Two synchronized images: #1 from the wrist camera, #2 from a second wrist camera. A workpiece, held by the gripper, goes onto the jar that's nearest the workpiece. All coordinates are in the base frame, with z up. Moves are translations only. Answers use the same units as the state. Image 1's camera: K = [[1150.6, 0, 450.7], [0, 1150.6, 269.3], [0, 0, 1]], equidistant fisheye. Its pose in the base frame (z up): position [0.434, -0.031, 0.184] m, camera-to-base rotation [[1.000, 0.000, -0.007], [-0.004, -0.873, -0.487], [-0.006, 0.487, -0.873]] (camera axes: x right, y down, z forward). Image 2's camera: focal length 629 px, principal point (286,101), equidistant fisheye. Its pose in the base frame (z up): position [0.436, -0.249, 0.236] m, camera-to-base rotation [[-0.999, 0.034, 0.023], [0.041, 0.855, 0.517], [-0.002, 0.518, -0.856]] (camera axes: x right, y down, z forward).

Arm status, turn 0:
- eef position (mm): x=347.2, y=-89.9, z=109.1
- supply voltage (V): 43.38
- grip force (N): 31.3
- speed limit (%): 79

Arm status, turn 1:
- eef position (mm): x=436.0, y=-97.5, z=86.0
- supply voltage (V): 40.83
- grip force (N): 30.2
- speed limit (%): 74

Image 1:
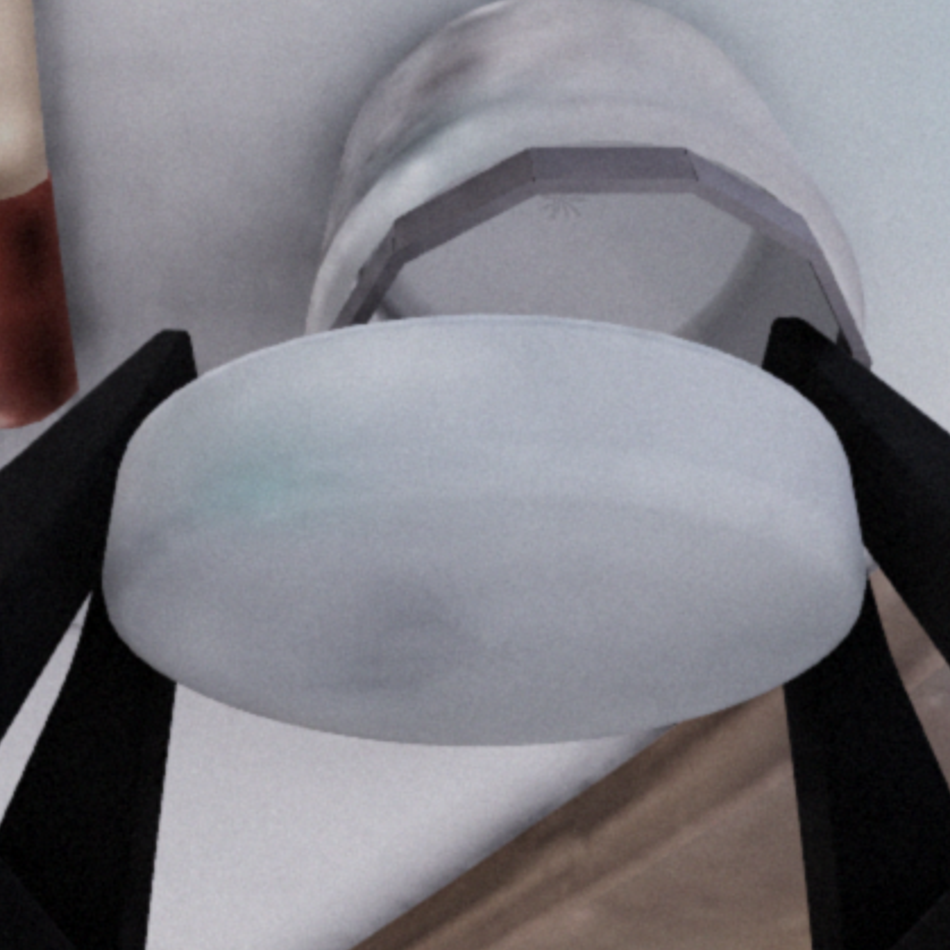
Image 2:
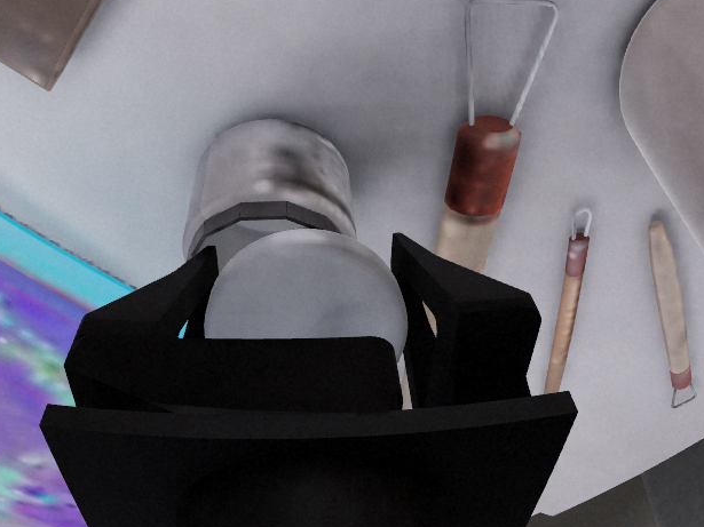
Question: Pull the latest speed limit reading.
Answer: 74%
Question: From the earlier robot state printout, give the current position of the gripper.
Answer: x=436.0, y=-97.5, z=86.0
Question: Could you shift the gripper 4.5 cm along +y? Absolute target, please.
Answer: x=436.0, y=-52.5, z=86.0
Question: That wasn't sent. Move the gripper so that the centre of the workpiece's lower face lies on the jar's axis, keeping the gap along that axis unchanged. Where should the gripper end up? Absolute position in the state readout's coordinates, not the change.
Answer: x=447.5, y=-99.5, z=86.0
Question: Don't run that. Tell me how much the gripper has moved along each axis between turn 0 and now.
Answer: x=88.8, y=-7.6, z=-23.1
